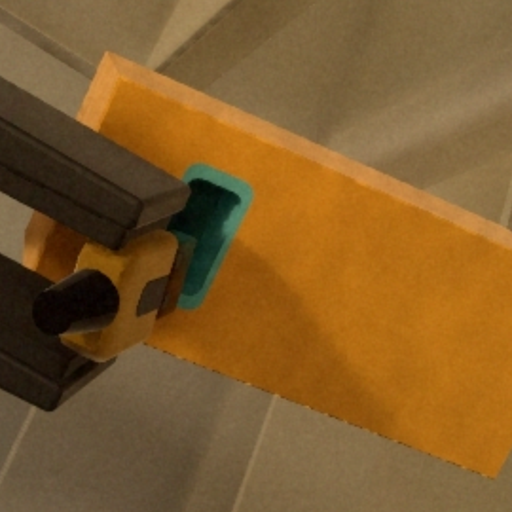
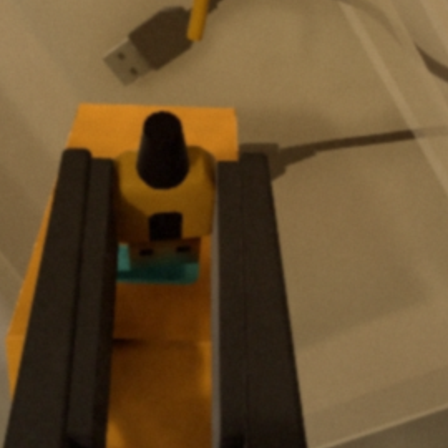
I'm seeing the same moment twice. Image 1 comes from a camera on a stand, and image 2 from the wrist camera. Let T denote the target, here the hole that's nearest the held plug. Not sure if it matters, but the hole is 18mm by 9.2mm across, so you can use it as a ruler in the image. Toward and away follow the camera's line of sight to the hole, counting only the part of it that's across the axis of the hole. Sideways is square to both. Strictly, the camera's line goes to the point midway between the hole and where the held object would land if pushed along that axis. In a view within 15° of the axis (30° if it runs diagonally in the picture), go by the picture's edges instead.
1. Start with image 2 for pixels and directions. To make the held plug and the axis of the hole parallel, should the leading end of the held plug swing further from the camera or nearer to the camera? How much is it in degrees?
30.3 degrees nearer
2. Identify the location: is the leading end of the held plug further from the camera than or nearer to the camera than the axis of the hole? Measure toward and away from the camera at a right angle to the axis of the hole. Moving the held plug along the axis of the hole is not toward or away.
Nearer
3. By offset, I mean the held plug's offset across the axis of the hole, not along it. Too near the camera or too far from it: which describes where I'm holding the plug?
Too near the camera.
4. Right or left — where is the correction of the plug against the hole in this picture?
Left
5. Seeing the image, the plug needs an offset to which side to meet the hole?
The left
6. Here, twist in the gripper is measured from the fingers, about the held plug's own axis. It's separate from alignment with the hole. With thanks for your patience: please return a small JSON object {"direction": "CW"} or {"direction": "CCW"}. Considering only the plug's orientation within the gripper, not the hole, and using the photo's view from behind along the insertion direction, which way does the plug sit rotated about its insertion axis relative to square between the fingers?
{"direction": "CCW"}
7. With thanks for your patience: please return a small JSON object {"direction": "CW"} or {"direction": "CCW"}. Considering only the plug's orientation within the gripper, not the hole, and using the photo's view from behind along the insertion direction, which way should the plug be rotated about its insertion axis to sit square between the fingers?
{"direction": "CW"}
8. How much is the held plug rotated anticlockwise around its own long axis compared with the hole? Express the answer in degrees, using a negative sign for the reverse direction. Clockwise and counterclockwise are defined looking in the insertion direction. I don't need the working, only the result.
8.3
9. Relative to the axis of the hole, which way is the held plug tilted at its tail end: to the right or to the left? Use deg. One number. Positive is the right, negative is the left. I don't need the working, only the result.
-1.1
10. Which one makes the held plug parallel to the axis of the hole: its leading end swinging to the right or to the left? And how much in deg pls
1.1 degrees left
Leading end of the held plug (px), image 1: [173, 270]
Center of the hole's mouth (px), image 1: [194, 237]
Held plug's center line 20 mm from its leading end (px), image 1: [120, 289]
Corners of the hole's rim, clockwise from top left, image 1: [191, 174], [245, 197], [196, 299], [142, 278]
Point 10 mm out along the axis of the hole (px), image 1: [204, 259]
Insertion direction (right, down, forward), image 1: [-0.10, -0.21, 0.97]
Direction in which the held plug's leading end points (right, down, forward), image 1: [0.38, 0.00, 0.93]
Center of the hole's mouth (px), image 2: [134, 263]
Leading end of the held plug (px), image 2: [163, 254]
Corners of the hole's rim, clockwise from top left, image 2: [85, 247], [186, 250], [185, 280], [78, 277]
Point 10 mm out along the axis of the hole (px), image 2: [133, 214]
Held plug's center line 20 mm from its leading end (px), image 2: [163, 197]
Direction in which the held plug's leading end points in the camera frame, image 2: [-0.03, 0.50, 0.86]
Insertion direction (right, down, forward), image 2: [-0.03, 0.87, 0.49]
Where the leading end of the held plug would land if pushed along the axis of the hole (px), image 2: [163, 269]
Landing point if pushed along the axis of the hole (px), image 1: [170, 263]
